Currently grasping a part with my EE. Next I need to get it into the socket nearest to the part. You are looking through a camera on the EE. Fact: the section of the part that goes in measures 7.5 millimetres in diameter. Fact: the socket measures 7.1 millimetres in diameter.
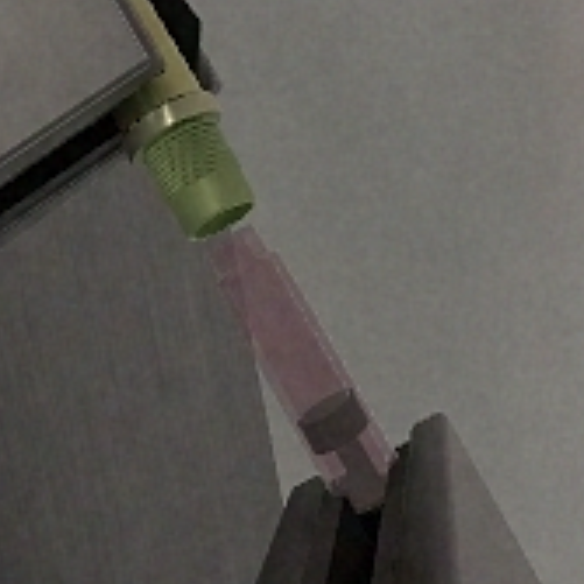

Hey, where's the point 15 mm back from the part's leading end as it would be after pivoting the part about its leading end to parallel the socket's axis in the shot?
(303, 370)
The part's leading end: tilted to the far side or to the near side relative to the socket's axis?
near side
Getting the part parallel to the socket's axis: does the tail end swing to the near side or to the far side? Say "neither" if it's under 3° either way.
near side
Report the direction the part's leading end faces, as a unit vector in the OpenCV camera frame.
[-0.50, -0.87, 0.01]
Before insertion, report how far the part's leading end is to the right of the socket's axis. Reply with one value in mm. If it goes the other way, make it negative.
-0.3
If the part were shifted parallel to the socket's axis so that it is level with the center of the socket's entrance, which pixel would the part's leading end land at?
(215, 212)
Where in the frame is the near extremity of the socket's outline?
(219, 214)
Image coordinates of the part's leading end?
(229, 238)
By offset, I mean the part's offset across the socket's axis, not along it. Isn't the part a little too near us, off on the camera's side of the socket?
Yes
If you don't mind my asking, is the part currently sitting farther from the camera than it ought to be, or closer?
closer
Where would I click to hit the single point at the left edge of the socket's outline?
(193, 238)
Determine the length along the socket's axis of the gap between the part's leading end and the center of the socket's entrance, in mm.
3.1
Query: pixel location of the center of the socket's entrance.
(223, 220)
